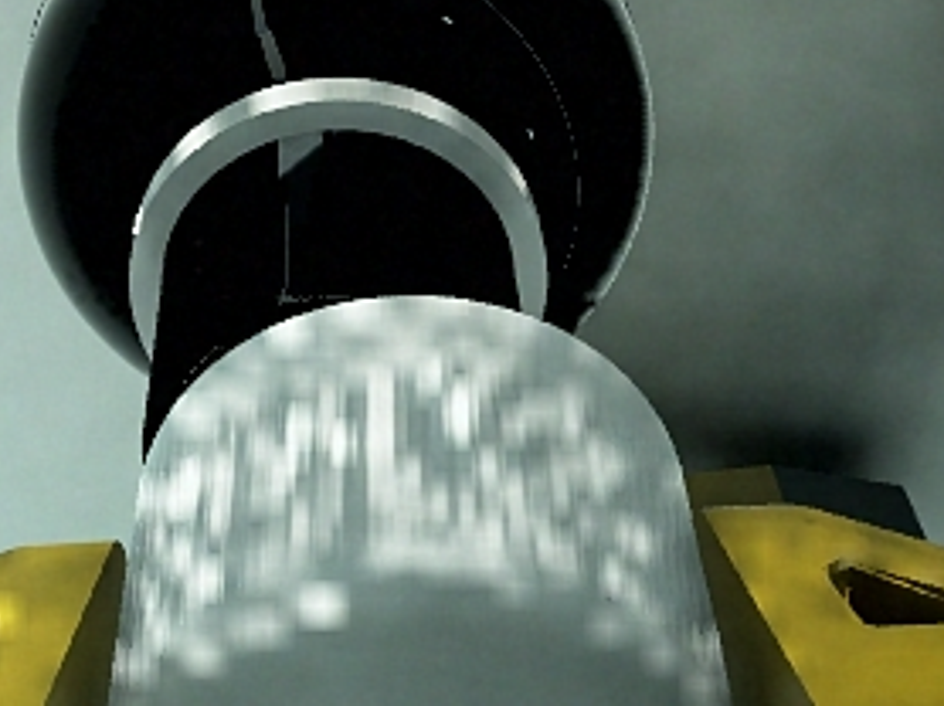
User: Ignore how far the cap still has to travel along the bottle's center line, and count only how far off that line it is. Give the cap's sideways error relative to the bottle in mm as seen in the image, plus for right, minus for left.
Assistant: +3 mm
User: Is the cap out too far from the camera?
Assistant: No
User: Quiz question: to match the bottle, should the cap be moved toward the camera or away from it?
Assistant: Away from it
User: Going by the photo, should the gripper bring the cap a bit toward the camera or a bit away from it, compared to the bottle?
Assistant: A bit away from the camera, 6 mm.
